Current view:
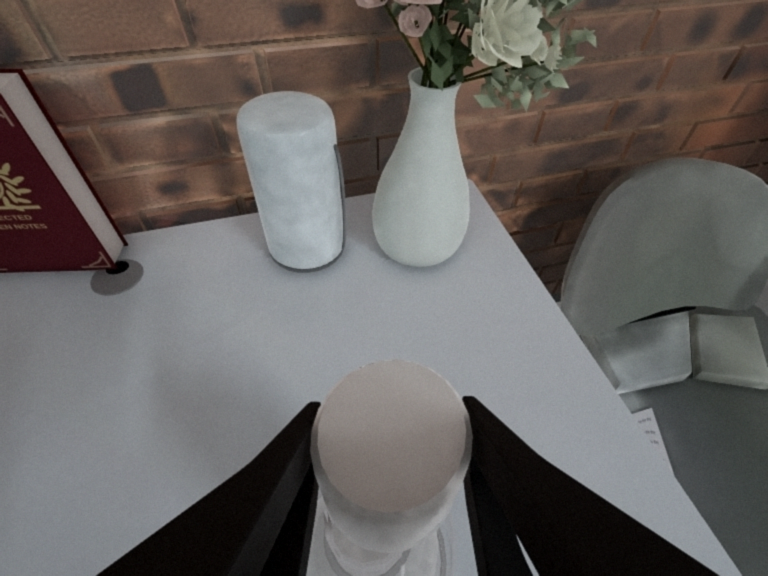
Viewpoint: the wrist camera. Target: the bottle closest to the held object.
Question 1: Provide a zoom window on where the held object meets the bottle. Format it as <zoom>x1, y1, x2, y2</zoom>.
<zoom>270, 346, 500, 576</zoom>
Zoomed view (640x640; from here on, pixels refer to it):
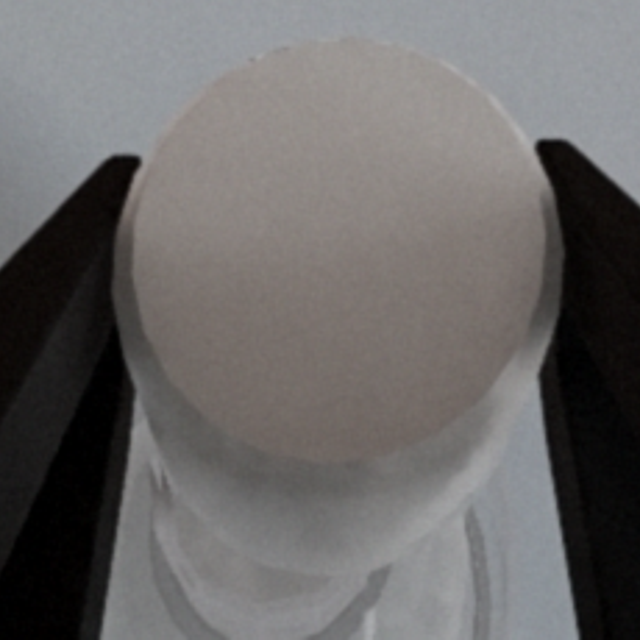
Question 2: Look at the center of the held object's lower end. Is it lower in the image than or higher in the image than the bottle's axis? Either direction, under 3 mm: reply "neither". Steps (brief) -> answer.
Leading end at [334, 350], bottle at [272, 470]
Gap along the axis ≈ 52.5 mm
Pushed straight on, it lands at [323, 478]
Its miss has a component of 7.6 px down in the image
Scale that way ≈ 8.49 px/mm
Offset = 7.6 / 8.49 = 0.9 mm
Final answer: neither
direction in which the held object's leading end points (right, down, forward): [0.00, 0.65, 0.76]
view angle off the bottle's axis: 12 degrees
